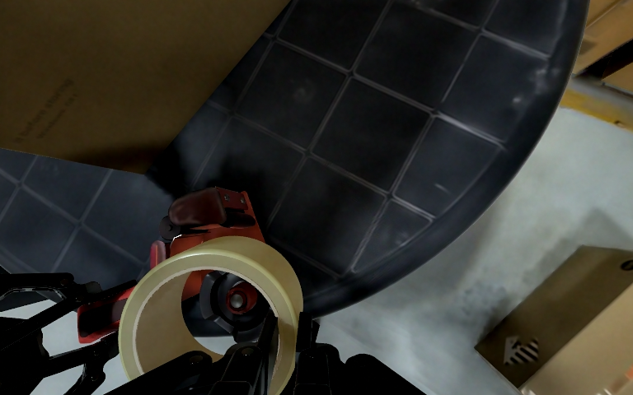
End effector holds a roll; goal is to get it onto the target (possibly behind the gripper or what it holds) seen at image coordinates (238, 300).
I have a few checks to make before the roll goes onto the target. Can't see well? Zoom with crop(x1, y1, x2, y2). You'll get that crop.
crop(110, 185, 320, 395)
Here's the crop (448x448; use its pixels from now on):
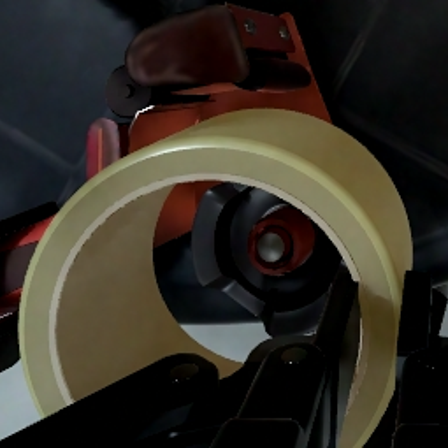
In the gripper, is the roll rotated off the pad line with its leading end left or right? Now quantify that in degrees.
0°
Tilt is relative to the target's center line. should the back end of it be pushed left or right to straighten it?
left
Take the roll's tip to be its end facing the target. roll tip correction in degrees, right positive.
7
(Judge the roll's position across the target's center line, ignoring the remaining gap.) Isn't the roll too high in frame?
Yes
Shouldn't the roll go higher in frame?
No
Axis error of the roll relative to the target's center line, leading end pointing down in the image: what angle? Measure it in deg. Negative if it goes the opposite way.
-6
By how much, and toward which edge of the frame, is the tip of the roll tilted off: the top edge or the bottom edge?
6° toward the top edge
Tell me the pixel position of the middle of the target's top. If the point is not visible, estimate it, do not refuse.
[273, 246]
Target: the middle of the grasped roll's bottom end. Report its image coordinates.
[266, 252]
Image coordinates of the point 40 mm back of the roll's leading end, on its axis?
[222, 314]
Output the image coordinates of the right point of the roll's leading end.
[412, 250]
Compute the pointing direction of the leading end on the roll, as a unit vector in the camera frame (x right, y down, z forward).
[-0.01, -0.01, 1.00]
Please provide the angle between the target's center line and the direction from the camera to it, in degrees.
27°
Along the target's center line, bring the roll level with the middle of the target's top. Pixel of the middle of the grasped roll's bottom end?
[300, 227]
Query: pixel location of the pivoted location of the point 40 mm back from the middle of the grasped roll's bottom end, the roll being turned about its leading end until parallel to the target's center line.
[204, 298]
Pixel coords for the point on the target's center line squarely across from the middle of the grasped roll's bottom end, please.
[235, 274]
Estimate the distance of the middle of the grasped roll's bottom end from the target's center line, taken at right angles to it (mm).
13.2 mm
